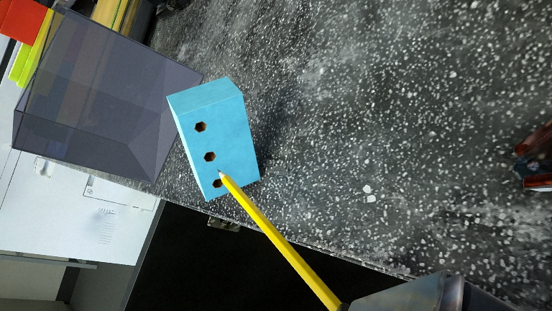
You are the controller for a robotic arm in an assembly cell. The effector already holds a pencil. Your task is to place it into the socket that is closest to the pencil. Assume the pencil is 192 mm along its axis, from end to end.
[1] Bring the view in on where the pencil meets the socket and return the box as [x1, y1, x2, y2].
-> [170, 130, 270, 230]
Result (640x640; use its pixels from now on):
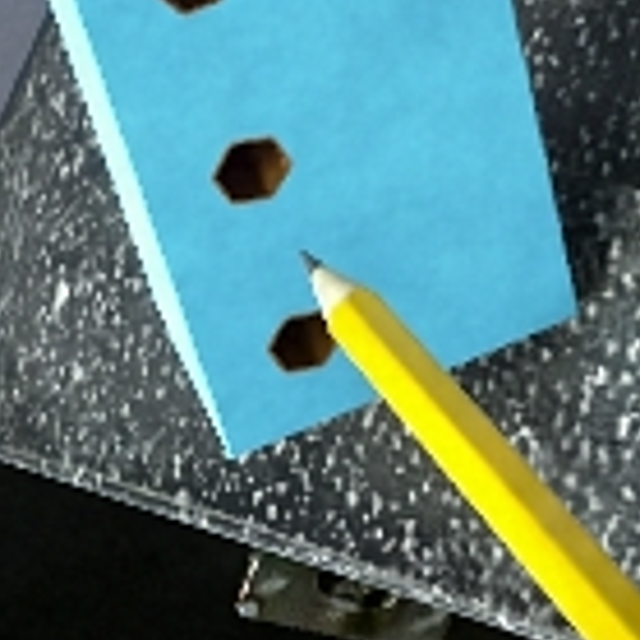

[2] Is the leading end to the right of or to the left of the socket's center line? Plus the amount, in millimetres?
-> Right, 0.3 mm

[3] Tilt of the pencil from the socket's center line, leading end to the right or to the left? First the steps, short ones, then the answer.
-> Leading end at (301, 252)
50 mm back along its center line: (506, 490)
If it were straight, that would be at (458, 526)
The difference has a component of 59.0 px to the right
At about 10.2 px/mm, that's 59.0 / 10.2 = 5.8 mm
Its back end leans asin(5.8 / 50) = 7° that way, so its leading end points to the left
Final answer: Left

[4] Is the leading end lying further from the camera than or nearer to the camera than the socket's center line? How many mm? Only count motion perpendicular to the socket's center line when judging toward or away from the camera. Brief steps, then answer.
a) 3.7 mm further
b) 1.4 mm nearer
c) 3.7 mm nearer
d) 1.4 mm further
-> Leading end at (301, 252), socket at (252, 170)
Gap along the axis ≈ 13.3 mm
Pushed straight in, it lands at (267, 191)
Its miss has a component of 25.5 px further from the camera
Scale that way ≈ 6.9 px/mm
Offset = 25.5 / 6.9 = 3.7 mm
Final answer: a

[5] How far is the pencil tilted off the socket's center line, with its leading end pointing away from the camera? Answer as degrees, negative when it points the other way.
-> 1

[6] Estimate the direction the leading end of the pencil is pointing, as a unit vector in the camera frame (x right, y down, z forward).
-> [-0.52, -0.44, 0.73]

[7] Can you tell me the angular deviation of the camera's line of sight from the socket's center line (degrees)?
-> 36 degrees
